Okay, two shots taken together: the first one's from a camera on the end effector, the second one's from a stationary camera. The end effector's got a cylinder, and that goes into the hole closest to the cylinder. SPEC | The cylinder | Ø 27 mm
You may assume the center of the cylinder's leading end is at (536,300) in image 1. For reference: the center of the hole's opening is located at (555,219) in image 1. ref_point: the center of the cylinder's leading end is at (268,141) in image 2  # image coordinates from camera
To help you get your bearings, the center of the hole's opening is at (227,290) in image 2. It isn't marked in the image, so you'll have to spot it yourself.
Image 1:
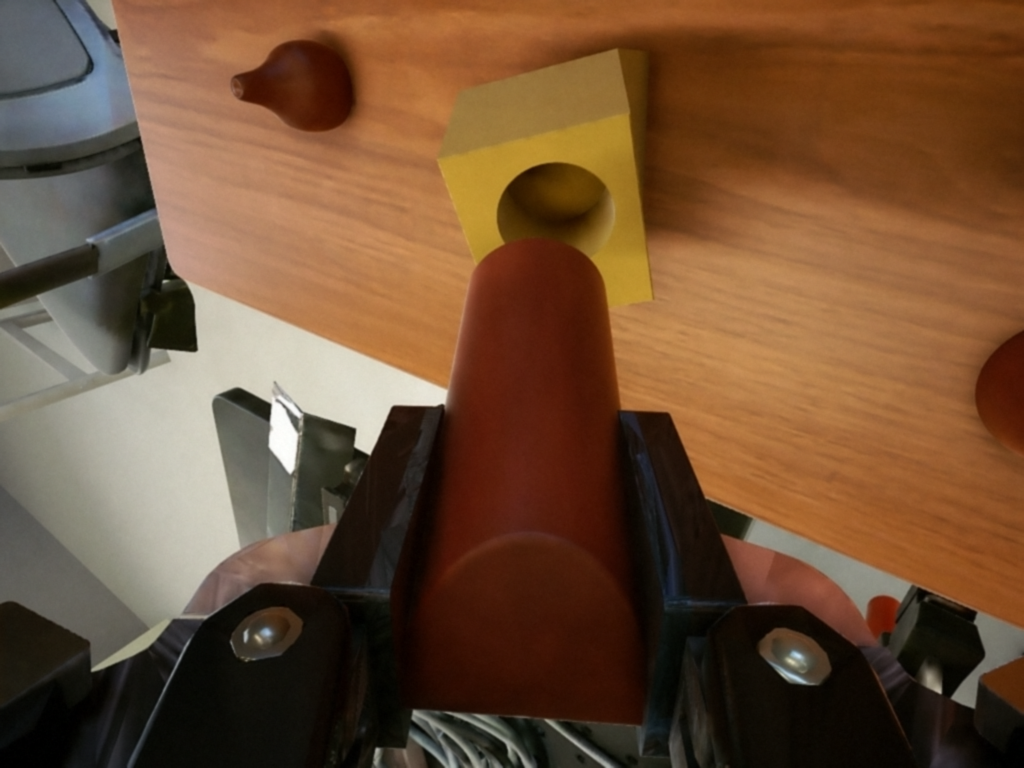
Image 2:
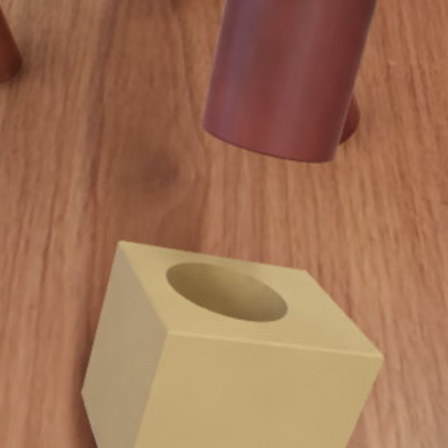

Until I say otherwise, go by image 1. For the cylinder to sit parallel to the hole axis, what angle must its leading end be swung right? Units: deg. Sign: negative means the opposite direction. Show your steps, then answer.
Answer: Leading end at (536,300)
50 mm back along its center line: (529,510)
If it were straight, that would be at (525,526)
The difference has a component of 4.3 px right
At about 7.49 px/mm, that's 4.3 / 7.49 = 0.6 mm
Its rear end leans asin(0.6 / 50) = 1° that way, so its leading end points left
Final answer: 1

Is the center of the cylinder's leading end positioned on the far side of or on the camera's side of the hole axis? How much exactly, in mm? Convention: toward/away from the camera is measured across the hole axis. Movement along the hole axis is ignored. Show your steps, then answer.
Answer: Image 1: leading end at (536,300), hole at (555,219)
Image 2: leading end at (268,141), hole at (227,290)
Let g be the gap along the axis, d the offset away from image 1's camera, and s the offset to the right in image 1
s ≈ -3.5 mm
In image 1 it looks 15.1 mm out along the axis: 0.5 g + 0.86 d + 0.02 s = 15.1
In image 2 it looks 30.3 mm out along the axis: 0.93 g + 0.07 d + 0.35 s = 30.3
Solving: g = 34.1 mm, d = -2.2 mm
Final answer: camera's side, 2.2 mm

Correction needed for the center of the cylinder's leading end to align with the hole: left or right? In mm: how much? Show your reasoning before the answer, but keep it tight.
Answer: Leading end at (536,300), hole at (555,219)
Gap along the axis ≈ 34.0 mm
Pushed straight in, it lands at (540,210)
Its miss has a component of 15.1 px left
Scale that way ≈ 4.26 px/mm
Offset = 15.1 / 4.26 = 3.5 mm
Final answer: right, 3.5 mm
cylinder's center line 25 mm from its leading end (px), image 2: (300,5)
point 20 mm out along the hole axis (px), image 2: (255,205)
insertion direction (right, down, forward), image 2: [-0.30, 0.84, 0.45]
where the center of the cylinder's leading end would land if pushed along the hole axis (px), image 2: (219,295)
